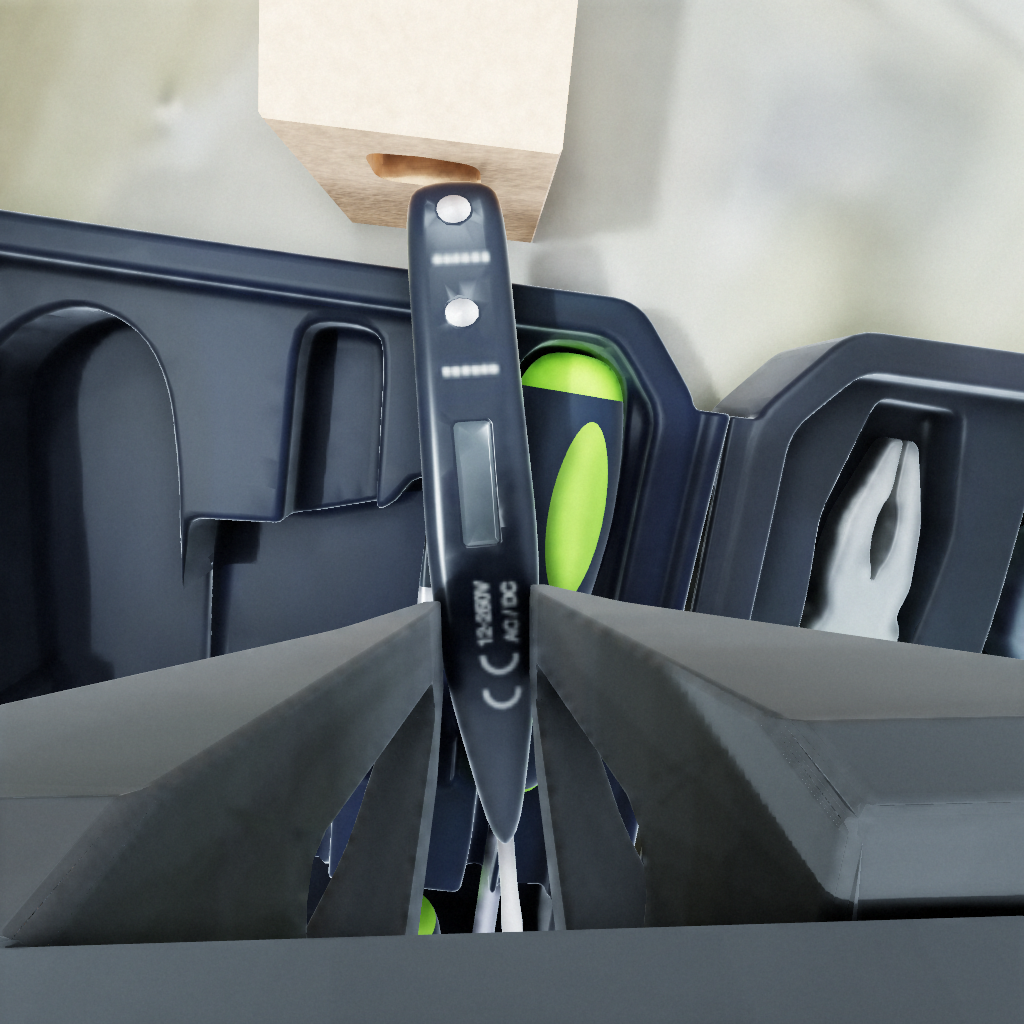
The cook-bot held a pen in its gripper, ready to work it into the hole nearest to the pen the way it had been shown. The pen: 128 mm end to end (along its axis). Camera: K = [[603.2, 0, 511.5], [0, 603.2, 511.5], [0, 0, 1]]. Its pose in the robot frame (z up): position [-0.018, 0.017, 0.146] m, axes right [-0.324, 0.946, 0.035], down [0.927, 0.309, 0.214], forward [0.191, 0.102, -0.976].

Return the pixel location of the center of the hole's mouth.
[425, 172]
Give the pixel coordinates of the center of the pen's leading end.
[452, 188]
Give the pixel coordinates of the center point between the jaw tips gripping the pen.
[485, 633]
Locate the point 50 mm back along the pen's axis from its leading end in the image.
[479, 512]
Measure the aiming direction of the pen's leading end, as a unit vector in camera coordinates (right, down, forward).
[-0.08, -0.99, -0.10]
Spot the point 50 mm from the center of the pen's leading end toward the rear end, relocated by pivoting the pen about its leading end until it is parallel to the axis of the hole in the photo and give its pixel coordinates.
[430, 506]
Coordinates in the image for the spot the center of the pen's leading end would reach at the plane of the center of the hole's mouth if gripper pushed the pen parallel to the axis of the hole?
[454, 166]
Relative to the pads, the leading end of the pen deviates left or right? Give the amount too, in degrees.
Left, 4.1°
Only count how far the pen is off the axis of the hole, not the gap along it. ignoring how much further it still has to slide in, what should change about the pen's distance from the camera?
make it farther
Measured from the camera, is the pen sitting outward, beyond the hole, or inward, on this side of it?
Inward
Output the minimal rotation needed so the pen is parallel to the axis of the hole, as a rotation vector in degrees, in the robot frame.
[-2, 7, -10]
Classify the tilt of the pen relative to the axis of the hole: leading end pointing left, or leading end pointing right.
Left
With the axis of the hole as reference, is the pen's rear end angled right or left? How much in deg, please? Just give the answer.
Right, 9.0°
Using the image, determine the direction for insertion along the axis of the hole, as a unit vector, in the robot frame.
[-0.97, -0.23, 0.00]
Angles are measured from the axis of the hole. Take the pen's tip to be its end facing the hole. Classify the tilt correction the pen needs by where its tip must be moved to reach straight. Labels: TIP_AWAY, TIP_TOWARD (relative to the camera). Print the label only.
TIP_TOWARD
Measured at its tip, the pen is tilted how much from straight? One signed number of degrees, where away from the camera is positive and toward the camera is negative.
+7.9°
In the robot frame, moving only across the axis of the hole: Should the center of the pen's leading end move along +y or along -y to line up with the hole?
-y
